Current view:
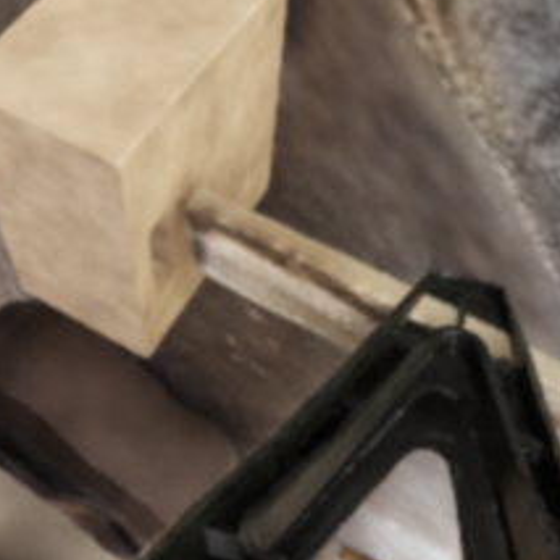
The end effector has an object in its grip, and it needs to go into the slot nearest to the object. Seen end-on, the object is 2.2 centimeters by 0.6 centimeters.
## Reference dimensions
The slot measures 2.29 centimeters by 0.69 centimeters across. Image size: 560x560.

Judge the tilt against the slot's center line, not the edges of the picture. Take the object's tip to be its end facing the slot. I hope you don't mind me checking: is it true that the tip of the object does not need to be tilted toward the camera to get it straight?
No
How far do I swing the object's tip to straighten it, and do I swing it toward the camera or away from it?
7°, toward the camera
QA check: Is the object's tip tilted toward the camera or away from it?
The tip is tilted 7° away from the camera.
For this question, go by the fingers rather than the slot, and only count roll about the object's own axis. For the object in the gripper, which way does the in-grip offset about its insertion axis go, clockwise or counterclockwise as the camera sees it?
counterclockwise
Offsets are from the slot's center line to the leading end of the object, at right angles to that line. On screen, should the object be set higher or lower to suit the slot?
lower
